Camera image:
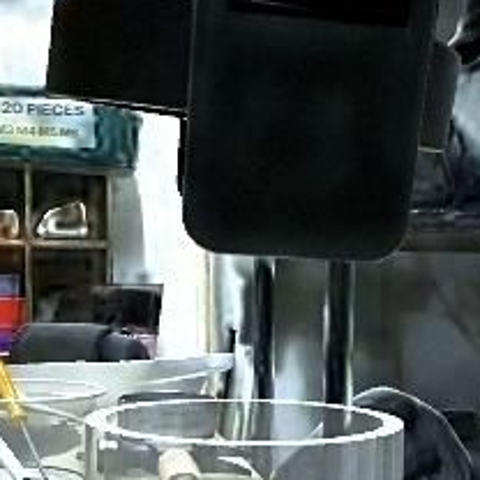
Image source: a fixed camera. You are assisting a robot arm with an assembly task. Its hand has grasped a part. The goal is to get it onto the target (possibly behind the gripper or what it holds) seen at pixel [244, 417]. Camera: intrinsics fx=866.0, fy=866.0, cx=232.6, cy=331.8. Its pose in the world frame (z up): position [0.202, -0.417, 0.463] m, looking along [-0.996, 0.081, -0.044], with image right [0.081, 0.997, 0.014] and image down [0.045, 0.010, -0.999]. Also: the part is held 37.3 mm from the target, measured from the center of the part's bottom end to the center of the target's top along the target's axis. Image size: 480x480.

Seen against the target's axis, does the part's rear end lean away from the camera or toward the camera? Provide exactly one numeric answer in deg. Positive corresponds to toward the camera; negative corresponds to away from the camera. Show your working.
Bottom at (245, 124)
10 mm back along its center line: (256, 42)
If it were straight, that would be at (246, 44)
The difference has a component of 3.9 px toward the camera
At about 2.32 px/mm, that's 3.9 / 2.32 = 1.7 mm
Its rear end leans asin(1.7 / 10) = 10° that way, so its bottom points away from the camera
Answer: 10
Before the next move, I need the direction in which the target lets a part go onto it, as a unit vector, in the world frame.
[0.00, 0.00, -1.00]
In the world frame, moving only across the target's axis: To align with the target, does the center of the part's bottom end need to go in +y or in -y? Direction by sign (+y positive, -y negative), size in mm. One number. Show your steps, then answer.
Move right ≈ 0.4 mm, along [0.09, 1.00, 0.00]
Move away from the camera ≈ 0.1 mm, along [-1.00, 0.09, 0.00]
y: 0.4 × 1.0 + 0.1 × 0.09 = 0.4 mm
Answer: 0.4
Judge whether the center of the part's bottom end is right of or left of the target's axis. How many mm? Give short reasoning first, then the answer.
Bottom at (245, 124), target at (244, 417)
Gap along the axis ≈ 37.3 mm
Pushed straight on, it lands at (241, 418)
Its miss has a component of 3.3 px left
Scale that way ≈ 7.8 px/mm
Offset = 3.3 / 7.8 = 0.4 mm
Answer: left, 0.4 mm
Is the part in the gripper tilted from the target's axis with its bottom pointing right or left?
left
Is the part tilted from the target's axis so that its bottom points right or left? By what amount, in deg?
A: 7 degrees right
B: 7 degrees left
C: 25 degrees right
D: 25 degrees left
B
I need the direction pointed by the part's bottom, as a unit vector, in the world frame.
[-0.18, -0.11, -0.98]
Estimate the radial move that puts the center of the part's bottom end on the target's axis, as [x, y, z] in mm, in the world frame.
[-0.1, 0.4, 0.0]
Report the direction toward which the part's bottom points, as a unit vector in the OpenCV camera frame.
[-0.14, 0.97, 0.21]
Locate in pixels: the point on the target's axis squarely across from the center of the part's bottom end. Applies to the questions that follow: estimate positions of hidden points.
(248, 124)
